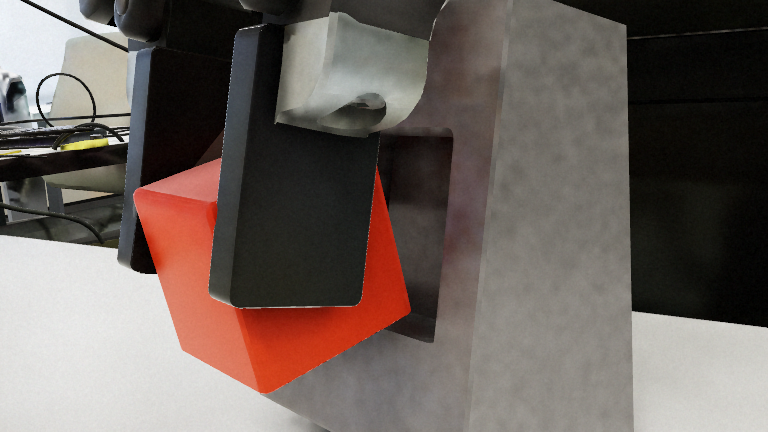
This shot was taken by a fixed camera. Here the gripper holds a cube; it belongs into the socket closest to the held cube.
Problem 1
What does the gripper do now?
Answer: Swing the cube's back end 23 degrees toward the top of the picture and 2 degrees nearer to the camera, pivoting on its leading end. Then push it straight in.
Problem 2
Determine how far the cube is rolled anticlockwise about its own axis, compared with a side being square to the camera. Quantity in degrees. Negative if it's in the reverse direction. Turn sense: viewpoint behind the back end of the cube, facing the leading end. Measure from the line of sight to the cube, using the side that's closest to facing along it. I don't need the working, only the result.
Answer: -19
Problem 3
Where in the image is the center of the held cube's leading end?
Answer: (341, 219)
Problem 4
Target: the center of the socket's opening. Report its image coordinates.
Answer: (375, 225)
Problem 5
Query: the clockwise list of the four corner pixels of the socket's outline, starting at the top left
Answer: (326, 125), (455, 127), (433, 345), (309, 304)
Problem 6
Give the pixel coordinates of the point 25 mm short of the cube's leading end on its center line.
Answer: (215, 276)
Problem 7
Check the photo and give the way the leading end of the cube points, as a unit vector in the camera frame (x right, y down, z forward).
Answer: [0.76, -0.35, 0.55]
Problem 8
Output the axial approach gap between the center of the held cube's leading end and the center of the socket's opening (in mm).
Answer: 7 mm
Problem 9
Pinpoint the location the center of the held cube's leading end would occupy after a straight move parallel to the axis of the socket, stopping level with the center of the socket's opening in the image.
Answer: (374, 221)
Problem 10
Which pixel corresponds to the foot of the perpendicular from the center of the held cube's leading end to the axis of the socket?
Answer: (342, 223)
